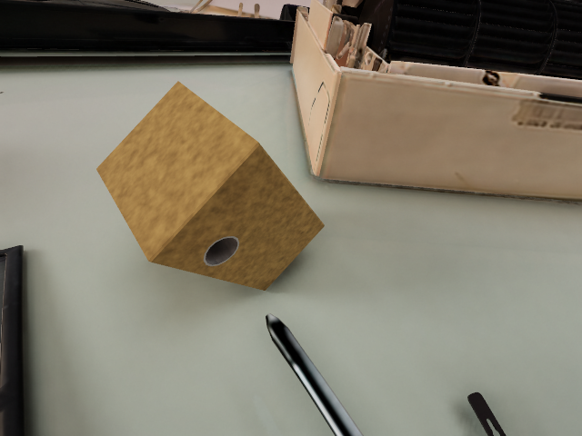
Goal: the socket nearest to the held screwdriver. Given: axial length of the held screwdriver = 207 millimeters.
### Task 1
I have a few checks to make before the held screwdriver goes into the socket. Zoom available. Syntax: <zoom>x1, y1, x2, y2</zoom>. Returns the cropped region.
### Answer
<zoom>180, 230, 370, 420</zoom>
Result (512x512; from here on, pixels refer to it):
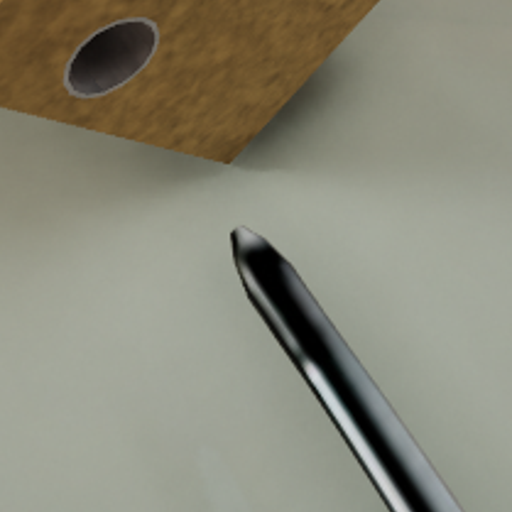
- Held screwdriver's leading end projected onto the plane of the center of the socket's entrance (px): (115, 75)
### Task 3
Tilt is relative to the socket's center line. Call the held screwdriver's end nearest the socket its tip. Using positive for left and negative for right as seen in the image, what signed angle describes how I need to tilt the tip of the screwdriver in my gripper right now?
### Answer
4.8°
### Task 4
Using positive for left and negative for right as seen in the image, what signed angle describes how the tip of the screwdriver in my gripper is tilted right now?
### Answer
-4.8°
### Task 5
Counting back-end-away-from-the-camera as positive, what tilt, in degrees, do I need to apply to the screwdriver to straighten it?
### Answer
3.8 degrees
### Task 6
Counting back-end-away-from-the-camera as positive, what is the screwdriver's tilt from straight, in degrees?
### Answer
-3.8 degrees
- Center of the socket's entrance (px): (113, 57)
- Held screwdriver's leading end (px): (236, 230)
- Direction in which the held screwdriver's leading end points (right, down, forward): [-0.56, -0.59, 0.58]
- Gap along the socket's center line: 23 mm
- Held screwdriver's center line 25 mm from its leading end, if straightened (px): (417, 461)
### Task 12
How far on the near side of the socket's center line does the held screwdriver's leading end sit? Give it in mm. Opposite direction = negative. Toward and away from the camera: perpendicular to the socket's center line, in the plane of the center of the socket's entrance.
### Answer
-3
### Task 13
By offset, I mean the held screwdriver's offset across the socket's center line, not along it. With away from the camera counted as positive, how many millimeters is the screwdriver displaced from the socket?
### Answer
3 mm
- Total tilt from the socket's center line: 6.1°
